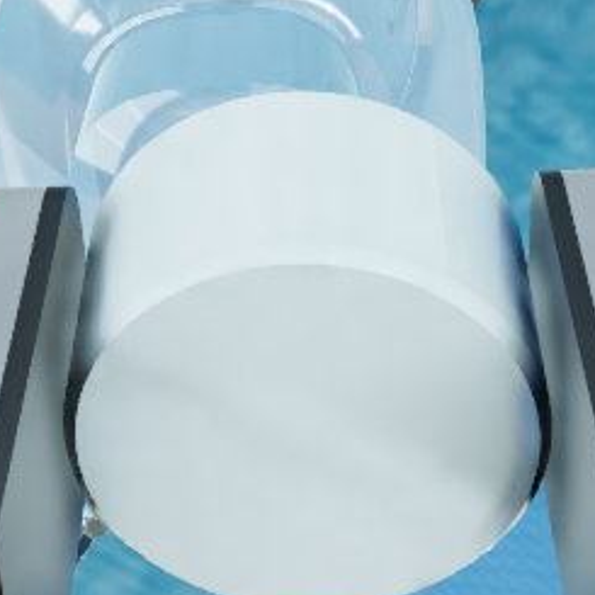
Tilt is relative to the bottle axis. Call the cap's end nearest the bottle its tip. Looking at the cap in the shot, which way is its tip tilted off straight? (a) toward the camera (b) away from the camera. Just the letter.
a

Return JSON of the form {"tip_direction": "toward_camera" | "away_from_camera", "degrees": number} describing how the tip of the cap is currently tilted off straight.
{"tip_direction": "toward_camera", "degrees": 17}

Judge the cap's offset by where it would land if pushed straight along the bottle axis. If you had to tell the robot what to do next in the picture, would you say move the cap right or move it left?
I'd say move it left.

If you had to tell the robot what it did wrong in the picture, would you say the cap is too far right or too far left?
I'd say it's too far right.

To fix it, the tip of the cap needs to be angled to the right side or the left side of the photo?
It needs to be angled to the left side.
